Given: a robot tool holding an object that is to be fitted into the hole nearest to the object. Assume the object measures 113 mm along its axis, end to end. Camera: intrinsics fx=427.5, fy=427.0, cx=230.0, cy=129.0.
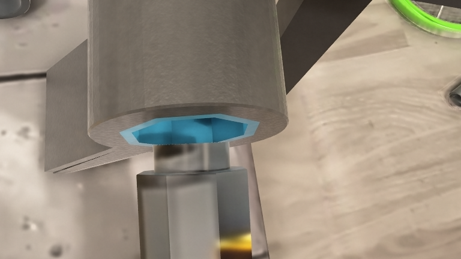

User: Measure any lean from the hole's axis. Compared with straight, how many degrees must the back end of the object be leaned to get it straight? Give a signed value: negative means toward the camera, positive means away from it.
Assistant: -13°
